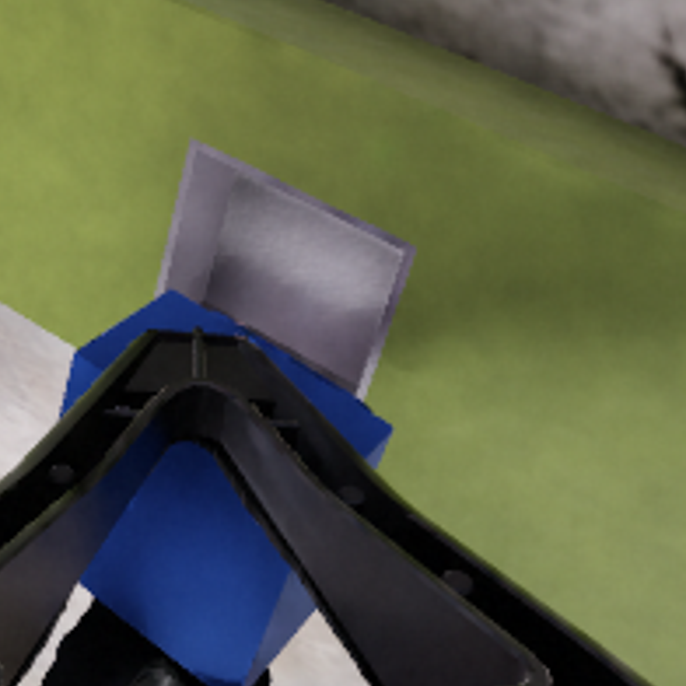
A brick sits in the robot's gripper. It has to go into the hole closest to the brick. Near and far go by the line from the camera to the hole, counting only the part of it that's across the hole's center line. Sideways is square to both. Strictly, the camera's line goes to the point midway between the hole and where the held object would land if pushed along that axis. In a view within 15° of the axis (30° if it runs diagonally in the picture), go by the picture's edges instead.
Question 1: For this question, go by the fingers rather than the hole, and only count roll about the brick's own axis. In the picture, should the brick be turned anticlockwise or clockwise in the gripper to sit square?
anticlockwise

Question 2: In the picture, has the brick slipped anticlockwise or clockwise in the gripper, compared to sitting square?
clockwise

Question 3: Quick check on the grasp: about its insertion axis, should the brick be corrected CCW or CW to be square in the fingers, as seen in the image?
CCW

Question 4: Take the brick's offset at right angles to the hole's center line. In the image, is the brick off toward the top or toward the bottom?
Bottom

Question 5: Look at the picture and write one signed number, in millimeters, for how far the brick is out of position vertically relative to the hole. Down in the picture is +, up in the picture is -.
+13.4 mm

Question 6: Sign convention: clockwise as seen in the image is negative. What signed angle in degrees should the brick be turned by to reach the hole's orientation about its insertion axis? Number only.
3

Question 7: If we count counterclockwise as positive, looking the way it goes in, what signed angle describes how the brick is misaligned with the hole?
-3°
